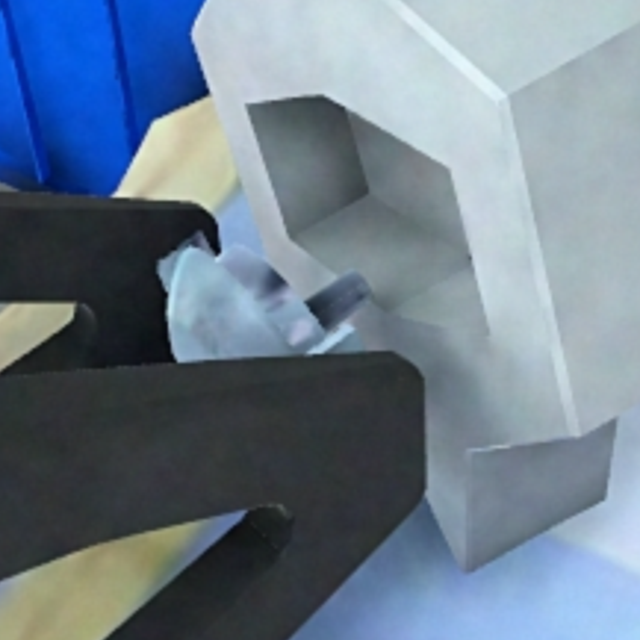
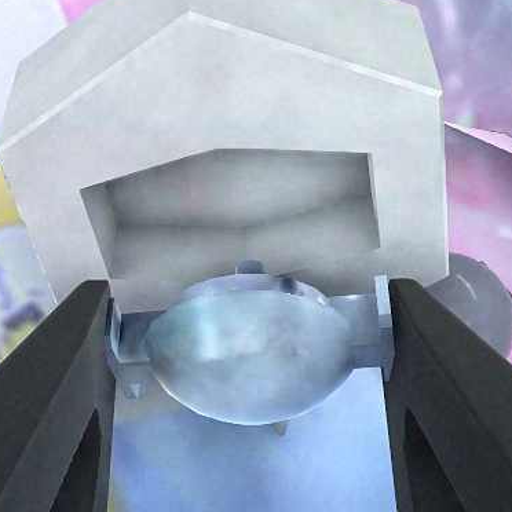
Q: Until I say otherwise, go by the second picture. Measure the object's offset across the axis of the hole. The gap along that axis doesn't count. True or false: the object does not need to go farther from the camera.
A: True
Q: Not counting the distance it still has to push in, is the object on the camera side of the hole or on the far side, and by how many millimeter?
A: On the far side, 6 mm.
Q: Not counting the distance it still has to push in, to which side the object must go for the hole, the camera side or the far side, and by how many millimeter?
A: To the camera side, 6 mm.
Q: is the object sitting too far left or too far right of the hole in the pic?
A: too far right
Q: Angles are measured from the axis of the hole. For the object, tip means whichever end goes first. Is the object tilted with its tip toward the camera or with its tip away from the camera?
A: It's tilted 9.3° with its tip toward the camera.
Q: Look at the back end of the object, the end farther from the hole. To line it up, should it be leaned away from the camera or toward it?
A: Toward it
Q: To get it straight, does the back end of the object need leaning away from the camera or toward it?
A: Toward the camera
